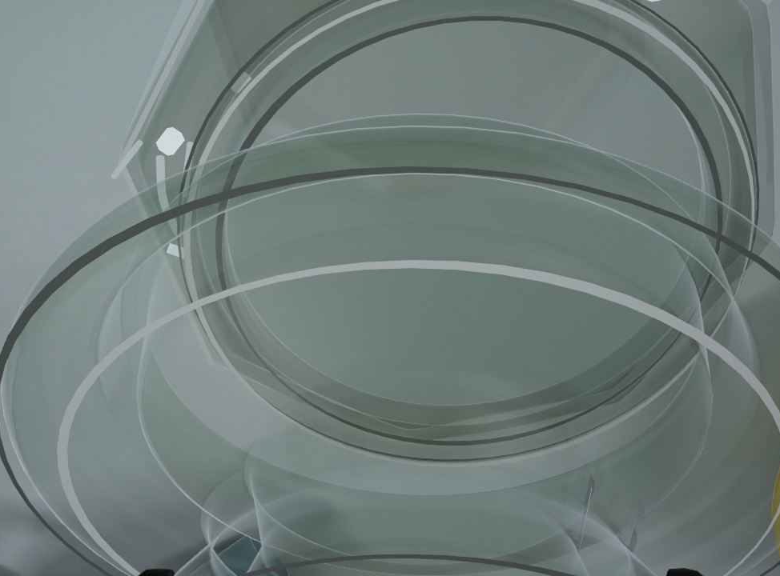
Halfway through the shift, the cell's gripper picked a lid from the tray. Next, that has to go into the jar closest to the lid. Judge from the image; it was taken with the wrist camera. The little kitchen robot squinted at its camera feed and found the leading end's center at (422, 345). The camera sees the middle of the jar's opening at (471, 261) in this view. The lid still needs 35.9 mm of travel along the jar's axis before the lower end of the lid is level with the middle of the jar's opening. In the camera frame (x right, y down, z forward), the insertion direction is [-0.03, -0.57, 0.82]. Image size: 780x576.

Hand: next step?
Tilt the lid's tail end 6° to the right and 12° nearer to the camera, pivoting on its leading end. Move the lid 0.009 m to the right and 0.012 m further from the camera. Then push it straight in.
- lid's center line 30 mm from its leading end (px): (418, 554)
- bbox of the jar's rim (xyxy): [223, 21, 719, 441]
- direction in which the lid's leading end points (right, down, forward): [0.04, -0.73, 0.68]
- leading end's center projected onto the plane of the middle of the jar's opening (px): (408, 207)
